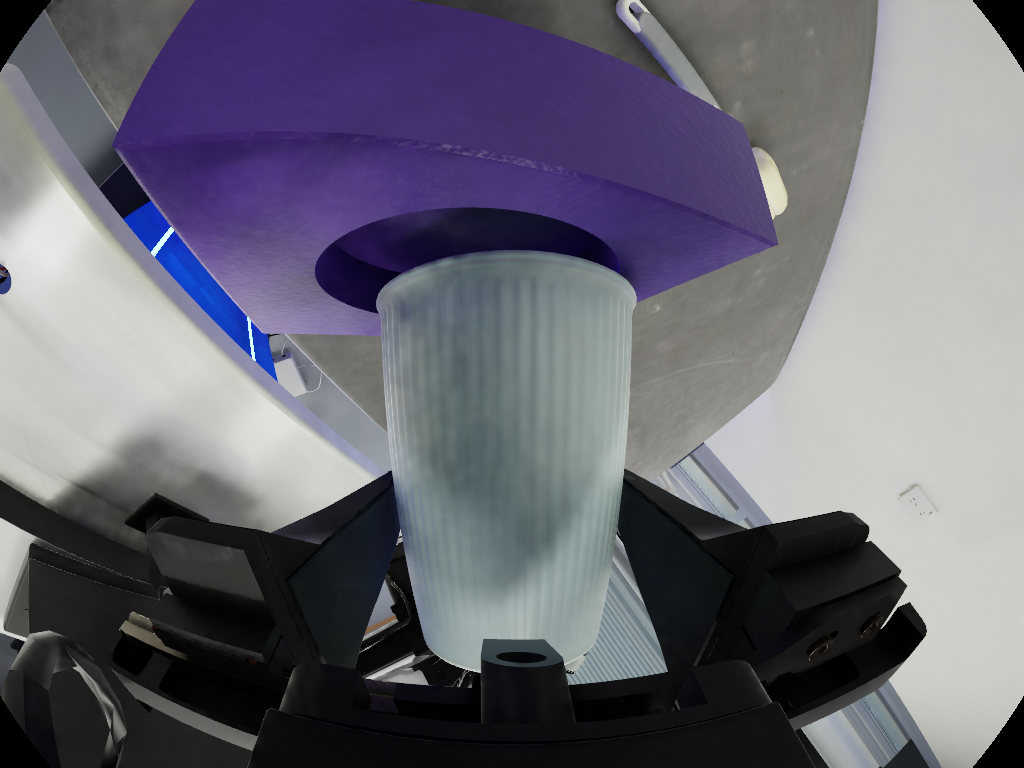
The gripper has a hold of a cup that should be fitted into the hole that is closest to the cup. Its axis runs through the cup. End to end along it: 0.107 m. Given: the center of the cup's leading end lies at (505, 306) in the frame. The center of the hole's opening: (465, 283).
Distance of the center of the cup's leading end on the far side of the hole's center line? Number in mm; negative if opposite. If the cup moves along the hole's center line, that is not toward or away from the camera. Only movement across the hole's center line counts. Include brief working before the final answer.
Leading end at (505, 306), hole at (465, 283)
Gap along the axis ≈ 3.7 mm
Pushed straight in, it lands at (504, 296)
Its miss has a component of 12.9 px farther from the camera
Scale that way ≈ 1.02 px/mm
Offset = 12.9 / 1.02 = 12.6 mm
Answer: 12.6
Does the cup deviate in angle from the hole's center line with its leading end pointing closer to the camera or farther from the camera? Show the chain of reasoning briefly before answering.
If it were straight, the cup would be seen about 74° from end-on
It's seen about 71° from end-on
Its tail end leans 74 - 71 = 3° closer to the camera, so its leading end points farther from the camera
Answer: Farther
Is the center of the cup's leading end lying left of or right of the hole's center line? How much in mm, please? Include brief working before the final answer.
Leading end at (505, 306), hole at (465, 283)
Gap along the axis ≈ 3.7 mm
Pushed straight in, it lands at (504, 296)
Its miss has a component of 38.8 px right
Scale that way ≈ 3.23 px/mm
Offset = 38.8 / 3.23 = 12.0 mm
Answer: Right, 12.0 mm
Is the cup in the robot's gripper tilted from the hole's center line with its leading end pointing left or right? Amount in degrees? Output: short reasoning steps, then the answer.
Leading end at (505, 306)
50 mm back along its center line: (507, 464)
If it were straight, that would be at (508, 463)
The difference has a component of 2.2 px left
At about 3.24 px/mm, that's 2.2 / 3.24 = 0.7 mm
Its tail end leans asin(0.7 / 50) = 1° that way, so its leading end points right
Answer: Right, 1°
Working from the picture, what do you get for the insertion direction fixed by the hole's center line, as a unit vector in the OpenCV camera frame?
[-0.03, -1.00, 0.10]
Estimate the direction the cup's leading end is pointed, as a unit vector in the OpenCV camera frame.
[-0.02, -0.99, 0.15]
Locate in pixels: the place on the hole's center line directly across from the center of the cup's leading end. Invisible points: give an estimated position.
(465, 295)
